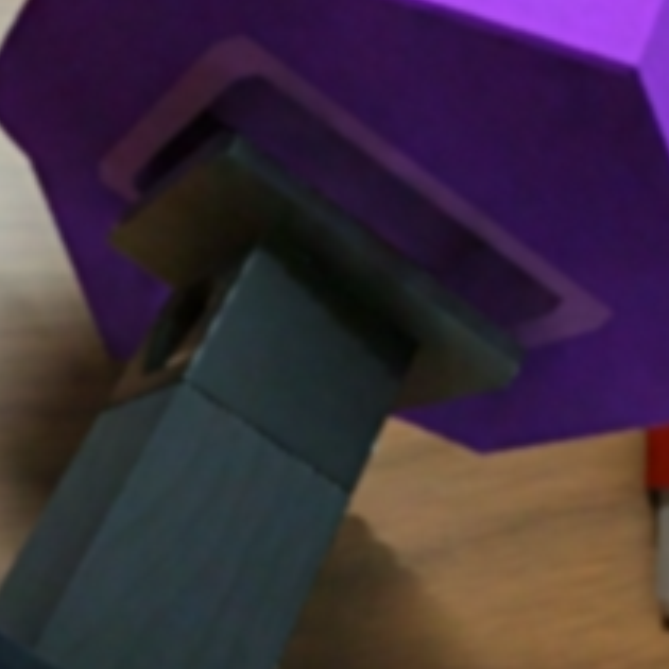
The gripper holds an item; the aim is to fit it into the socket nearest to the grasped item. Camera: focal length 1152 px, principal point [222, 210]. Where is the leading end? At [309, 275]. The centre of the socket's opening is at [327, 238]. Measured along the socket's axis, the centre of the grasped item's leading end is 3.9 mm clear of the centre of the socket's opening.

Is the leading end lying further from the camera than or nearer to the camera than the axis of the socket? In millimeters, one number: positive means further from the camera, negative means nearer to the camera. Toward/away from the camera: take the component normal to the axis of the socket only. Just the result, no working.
5.0
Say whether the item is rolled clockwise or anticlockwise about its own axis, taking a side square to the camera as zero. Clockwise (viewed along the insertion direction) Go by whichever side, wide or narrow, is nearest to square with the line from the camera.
clockwise
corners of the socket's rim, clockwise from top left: [124, 182], [249, 65], [573, 306], [385, 366]
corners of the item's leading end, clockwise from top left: [116, 216], [234, 118], [539, 346], [366, 392]
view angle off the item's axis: 63.7 degrees
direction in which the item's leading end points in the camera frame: [0.45, -0.77, 0.46]
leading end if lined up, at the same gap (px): [316, 260]
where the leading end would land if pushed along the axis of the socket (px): [320, 253]
